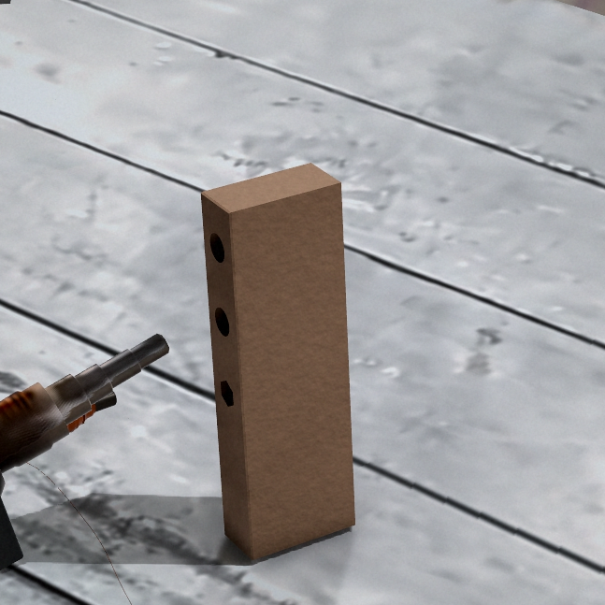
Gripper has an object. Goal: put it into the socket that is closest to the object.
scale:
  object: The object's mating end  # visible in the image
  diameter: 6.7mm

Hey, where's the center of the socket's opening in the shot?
(222, 321)
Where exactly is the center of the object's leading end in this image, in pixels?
(164, 341)
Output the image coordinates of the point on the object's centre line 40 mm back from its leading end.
(27, 423)
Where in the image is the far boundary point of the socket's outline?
(216, 323)
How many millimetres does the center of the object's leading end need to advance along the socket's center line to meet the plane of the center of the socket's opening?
14 mm
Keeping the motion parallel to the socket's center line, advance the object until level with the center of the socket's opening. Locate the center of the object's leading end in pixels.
(215, 326)
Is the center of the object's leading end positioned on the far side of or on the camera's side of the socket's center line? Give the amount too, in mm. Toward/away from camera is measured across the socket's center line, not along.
far side, 5 mm
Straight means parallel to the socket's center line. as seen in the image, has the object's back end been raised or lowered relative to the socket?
it's been lowered.
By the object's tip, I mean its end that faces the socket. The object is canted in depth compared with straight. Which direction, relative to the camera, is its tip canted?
Toward the camera
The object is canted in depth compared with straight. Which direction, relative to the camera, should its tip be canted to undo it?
Away from the camera
